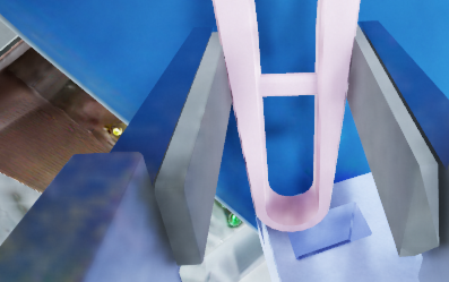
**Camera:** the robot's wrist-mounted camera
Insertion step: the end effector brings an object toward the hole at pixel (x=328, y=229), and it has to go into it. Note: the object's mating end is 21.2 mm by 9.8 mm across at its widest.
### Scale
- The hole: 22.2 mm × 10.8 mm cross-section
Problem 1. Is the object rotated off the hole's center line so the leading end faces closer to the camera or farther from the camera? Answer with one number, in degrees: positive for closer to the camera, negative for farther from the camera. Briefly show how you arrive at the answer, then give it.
If it were straight, the object would be seen about 30° from end-on
It's seen about 38° from end-on
Its back end leans 38 - 30 = 8° farther from the camera, so its leading end points closer to the camera
Answer: 8
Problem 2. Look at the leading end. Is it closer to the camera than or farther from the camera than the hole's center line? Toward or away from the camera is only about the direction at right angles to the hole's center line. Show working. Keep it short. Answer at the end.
Leading end at [292, 217], hole at [328, 229]
Gap along the axis ≈ 2.4 mm
Pushed straight in, it lands at [292, 222]
Its miss has a component of 5.3 px farther from the camera
Scale that way ≈ 3.38 px/mm
Offset = 5.3 / 3.38 = 1.6 mm
Answer: farther
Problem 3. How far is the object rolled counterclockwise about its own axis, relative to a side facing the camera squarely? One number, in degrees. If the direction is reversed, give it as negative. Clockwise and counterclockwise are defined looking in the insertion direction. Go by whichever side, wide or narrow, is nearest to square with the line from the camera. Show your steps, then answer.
Across its leading end, its midline runs from [274, 218] to [309, 216]
Square to the camera, that would run from [274, 218] to [310, 217]
So it's rolled about 1° counterclockwise
Answer: 1
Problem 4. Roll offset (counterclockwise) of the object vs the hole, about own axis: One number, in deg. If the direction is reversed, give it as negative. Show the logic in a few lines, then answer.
Across its leading end, its midline runs from [274, 218] to [309, 216]
Matched to the hole, that would run from [274, 222] to [308, 212]
So it's rolled about 16° clockwise
Answer: -16
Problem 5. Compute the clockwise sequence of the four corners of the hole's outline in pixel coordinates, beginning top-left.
[284, 223], [355, 201], [373, 234], [296, 261]
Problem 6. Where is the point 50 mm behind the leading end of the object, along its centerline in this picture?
[287, 58]
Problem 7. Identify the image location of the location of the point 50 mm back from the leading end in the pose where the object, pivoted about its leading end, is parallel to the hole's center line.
[286, 78]
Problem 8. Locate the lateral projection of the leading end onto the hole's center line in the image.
[328, 224]
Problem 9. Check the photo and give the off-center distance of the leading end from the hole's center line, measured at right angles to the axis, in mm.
10.2 mm
